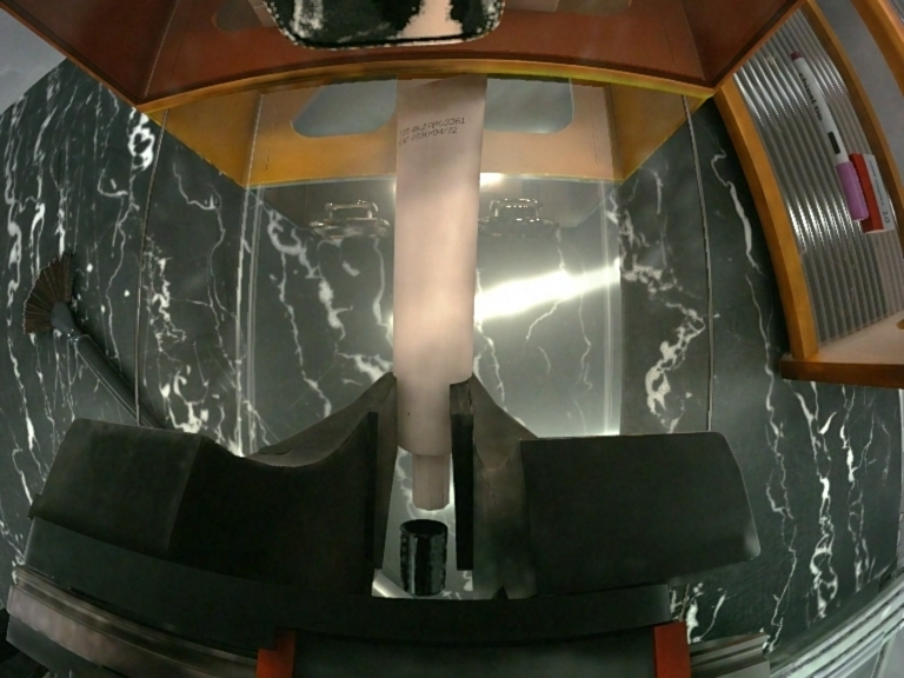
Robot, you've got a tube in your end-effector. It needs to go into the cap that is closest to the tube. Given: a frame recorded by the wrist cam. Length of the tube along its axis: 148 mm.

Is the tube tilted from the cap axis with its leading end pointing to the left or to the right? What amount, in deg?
1° right
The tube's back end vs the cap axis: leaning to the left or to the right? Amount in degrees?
1° left
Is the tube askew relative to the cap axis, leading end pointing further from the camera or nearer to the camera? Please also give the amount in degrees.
9° further
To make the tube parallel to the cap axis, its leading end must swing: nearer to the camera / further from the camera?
nearer
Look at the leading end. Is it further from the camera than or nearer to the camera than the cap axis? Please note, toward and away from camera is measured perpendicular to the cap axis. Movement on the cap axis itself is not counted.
further
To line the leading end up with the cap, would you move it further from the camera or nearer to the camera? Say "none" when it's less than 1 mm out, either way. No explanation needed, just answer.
nearer
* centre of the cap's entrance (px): [424, 527]
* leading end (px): [430, 502]
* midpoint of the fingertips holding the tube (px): [432, 362]
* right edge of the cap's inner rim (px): [444, 527]
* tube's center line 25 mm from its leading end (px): [431, 437]
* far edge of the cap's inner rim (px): [424, 519]
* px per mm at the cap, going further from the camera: 1.0
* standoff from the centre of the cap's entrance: 9 mm
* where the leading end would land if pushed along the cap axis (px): [430, 525]
